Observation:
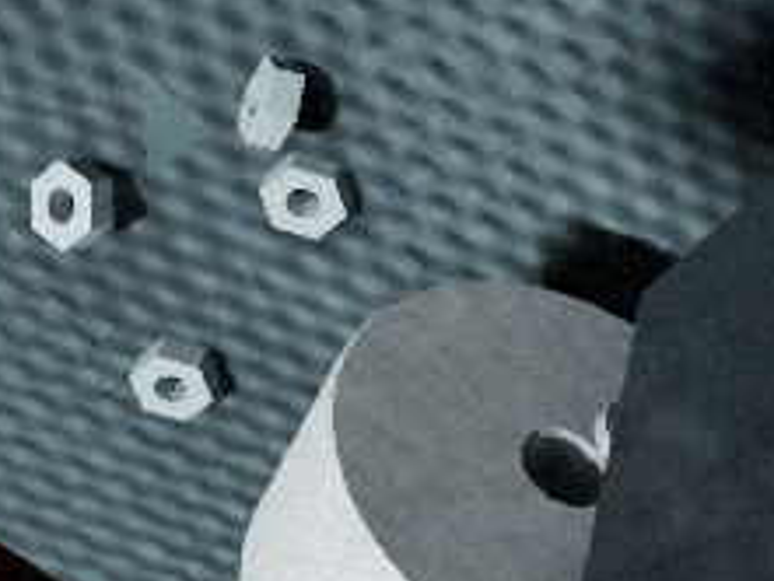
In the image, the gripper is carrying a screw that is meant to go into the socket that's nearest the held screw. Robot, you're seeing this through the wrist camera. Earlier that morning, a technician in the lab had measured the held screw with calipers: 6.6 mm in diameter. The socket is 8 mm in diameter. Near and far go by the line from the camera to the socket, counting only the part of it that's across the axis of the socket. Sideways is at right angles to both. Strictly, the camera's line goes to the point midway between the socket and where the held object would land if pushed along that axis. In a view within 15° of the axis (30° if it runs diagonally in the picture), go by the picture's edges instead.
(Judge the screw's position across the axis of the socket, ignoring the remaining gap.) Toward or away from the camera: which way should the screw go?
Toward the camera
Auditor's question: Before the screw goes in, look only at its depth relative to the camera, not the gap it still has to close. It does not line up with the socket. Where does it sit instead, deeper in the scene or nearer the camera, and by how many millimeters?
Deeper in the scene, 3.0 mm
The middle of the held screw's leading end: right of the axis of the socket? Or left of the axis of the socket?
right
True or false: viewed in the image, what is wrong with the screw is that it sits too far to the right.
True
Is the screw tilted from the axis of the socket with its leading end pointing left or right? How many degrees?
16° left
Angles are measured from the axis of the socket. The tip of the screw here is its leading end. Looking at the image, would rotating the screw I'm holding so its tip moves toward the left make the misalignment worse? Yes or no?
Yes
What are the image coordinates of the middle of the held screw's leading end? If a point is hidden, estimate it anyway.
(614, 453)
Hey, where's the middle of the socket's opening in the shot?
(565, 466)
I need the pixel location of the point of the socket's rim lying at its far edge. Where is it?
(584, 438)
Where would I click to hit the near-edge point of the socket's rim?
(546, 496)
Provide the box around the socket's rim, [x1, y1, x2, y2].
[521, 427, 610, 507]
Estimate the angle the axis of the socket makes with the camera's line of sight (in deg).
48
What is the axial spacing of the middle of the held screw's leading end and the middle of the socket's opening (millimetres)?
1.3
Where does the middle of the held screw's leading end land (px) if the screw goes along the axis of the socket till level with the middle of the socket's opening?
(607, 464)
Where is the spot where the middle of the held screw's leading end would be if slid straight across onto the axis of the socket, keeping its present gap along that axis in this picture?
(572, 455)
